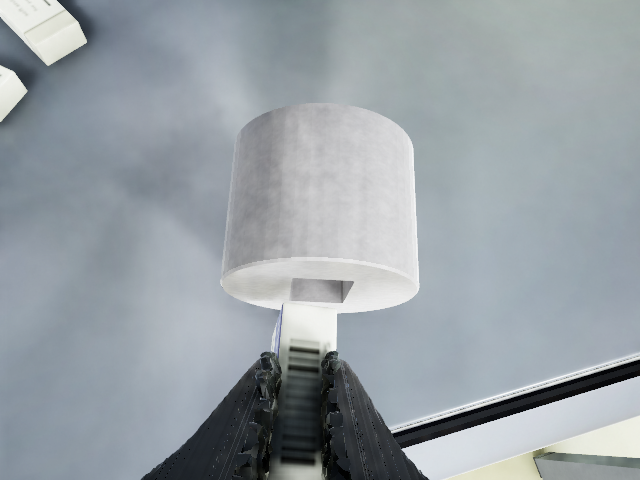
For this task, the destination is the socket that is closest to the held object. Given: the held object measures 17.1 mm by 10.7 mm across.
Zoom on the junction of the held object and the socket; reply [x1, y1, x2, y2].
[140, 140, 480, 480]
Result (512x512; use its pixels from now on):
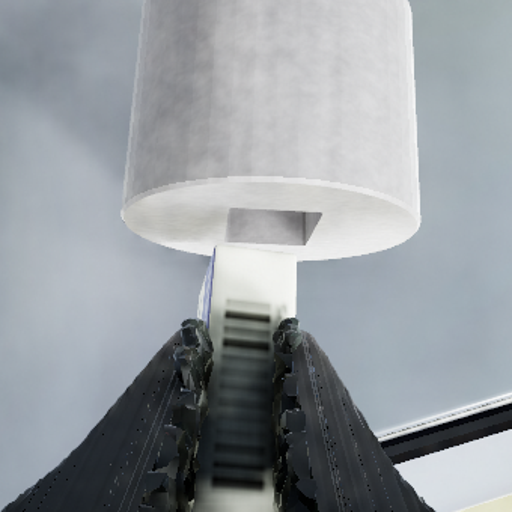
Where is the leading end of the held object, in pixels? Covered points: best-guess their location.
[245, 274]
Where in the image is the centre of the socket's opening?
[270, 228]
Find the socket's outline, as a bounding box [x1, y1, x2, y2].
[224, 207, 323, 246]
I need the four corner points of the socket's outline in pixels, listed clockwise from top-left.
[228, 207], [323, 212], [305, 246], [224, 242]
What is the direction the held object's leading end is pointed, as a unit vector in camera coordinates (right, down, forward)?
[0.04, -0.83, 0.55]
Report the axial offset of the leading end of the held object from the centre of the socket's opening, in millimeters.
8.4
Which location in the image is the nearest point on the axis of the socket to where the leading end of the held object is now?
[268, 284]
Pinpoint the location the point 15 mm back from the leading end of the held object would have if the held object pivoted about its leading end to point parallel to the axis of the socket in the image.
[240, 389]
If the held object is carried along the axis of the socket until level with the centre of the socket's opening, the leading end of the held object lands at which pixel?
[247, 215]
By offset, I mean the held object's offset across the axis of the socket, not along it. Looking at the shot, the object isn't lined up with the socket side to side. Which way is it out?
Left
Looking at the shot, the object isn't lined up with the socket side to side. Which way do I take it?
Right
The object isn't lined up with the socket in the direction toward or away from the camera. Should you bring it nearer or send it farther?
Farther
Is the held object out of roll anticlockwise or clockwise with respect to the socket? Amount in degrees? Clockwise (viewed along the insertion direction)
6 degrees clockwise
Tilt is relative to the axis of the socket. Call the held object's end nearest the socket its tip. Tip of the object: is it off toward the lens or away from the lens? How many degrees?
Away from the lens, 13°
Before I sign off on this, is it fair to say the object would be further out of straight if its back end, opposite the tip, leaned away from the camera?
No
